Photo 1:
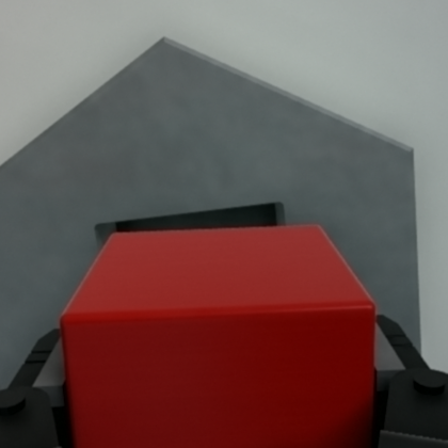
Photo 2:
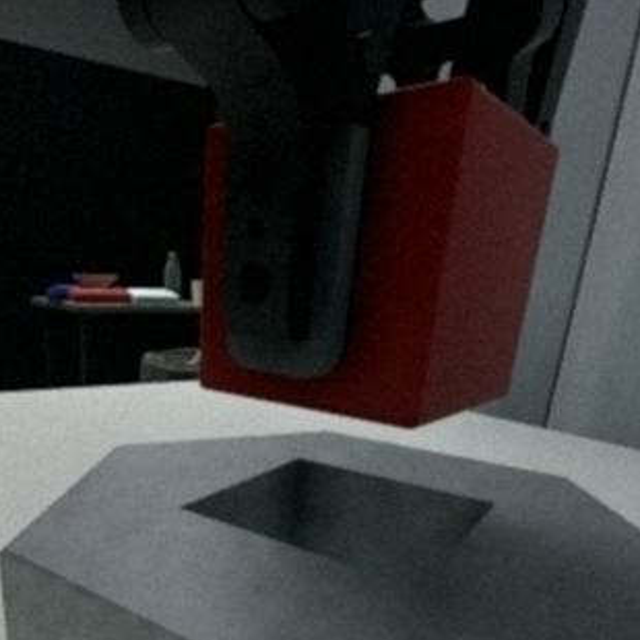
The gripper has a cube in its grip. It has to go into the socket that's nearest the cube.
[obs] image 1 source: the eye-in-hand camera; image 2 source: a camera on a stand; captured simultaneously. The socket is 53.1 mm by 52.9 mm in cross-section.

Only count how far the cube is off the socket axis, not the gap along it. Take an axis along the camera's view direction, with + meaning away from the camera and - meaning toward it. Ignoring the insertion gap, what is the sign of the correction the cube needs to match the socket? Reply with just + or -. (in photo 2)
-

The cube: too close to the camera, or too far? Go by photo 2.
Too far
